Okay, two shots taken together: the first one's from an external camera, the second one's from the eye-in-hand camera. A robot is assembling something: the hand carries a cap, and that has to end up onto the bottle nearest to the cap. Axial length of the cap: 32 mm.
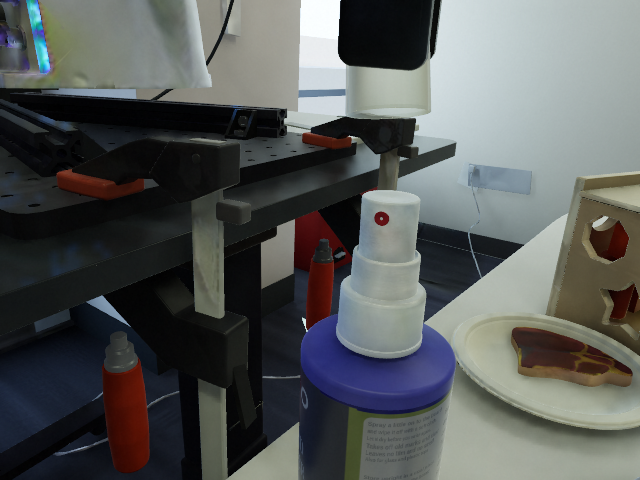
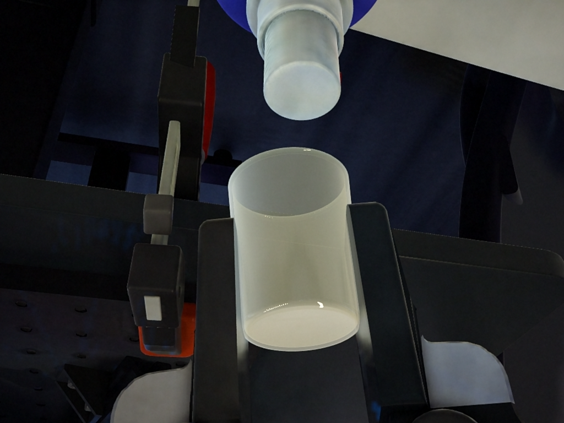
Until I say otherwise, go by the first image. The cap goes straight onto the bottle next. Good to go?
No. Tilt the cap's tail end 5° right and 3° away from the camera, pivoting on its leading end. Shift the cap 3.1 mm right and 4.1 mm toward the camera. Then slide it straight on.
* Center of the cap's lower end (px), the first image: (387,113)
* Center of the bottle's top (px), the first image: (391,196)
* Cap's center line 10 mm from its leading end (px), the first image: (387,76)
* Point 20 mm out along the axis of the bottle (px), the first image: (397,127)
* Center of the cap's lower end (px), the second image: (288,185)
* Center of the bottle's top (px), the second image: (302,93)
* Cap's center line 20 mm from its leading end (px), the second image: (296,272)
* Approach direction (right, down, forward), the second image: [-0.01, -0.79, 0.61]
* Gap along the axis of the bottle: 23.4 mm
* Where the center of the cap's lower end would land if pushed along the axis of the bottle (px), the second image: (287,106)
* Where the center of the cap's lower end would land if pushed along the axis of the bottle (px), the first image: (381,192)
